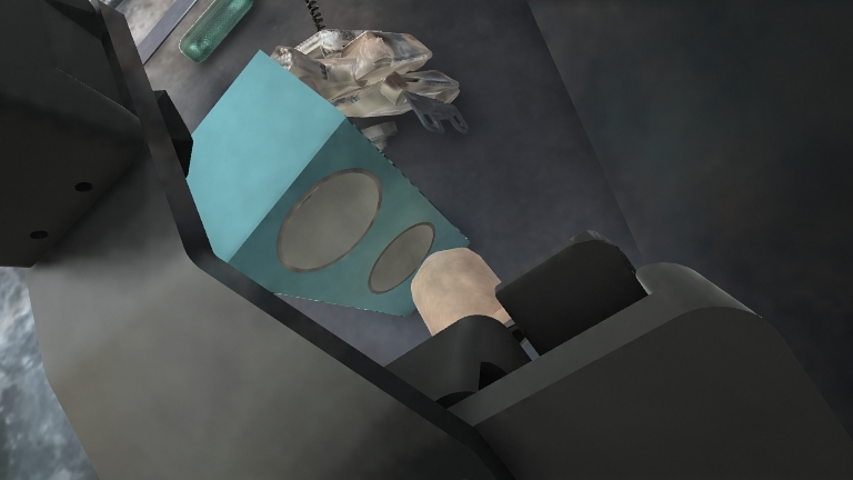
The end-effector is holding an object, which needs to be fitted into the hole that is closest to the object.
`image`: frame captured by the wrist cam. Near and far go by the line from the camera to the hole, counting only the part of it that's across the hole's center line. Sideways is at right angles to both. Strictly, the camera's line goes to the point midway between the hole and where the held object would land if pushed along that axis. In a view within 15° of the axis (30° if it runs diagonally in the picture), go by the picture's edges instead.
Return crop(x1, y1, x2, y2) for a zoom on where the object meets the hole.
crop(330, 190, 510, 370)
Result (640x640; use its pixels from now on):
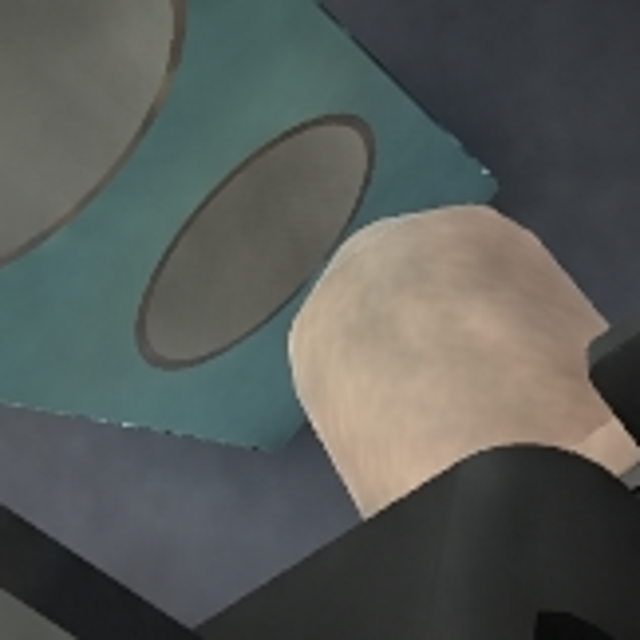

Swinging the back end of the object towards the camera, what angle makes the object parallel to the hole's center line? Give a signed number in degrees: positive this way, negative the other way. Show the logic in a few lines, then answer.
If it were straight, the object would be seen about 69° from end-on
It's seen about 63° from end-on
Its back end leans 69 - 63 = 6° towards the camera, so its leading end points away from the camera
Answer: -6

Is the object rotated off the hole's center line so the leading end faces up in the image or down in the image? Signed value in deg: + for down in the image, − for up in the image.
-13

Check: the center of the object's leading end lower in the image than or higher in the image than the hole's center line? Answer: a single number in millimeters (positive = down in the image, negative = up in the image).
-7.8
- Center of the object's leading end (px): [369, 246]
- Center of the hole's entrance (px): [261, 245]
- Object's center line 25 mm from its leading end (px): [492, 428]
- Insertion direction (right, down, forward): [-0.70, -0.59, 0.40]
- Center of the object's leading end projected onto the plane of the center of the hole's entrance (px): [309, 194]
